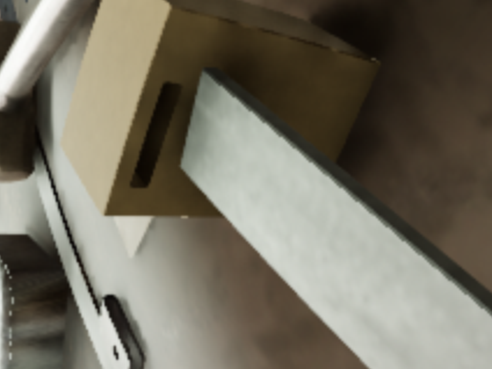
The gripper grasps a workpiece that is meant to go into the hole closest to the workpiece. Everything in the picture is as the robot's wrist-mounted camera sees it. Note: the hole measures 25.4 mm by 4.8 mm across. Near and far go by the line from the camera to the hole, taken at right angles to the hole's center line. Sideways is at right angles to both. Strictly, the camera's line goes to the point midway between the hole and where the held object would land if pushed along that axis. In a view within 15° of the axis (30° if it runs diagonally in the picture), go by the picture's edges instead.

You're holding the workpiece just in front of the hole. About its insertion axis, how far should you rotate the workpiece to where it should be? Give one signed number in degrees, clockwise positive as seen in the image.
+10°

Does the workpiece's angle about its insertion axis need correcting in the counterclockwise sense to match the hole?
No.

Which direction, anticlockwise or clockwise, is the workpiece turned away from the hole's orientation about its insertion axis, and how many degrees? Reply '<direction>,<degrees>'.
anticlockwise,10

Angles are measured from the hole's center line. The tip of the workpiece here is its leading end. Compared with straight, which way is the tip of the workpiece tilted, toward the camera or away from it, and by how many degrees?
Toward the camera, 4°

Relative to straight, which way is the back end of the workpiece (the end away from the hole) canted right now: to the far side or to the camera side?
Far side

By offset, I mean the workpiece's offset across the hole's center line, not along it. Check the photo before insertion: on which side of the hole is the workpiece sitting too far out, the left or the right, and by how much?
The right, 9.4 mm
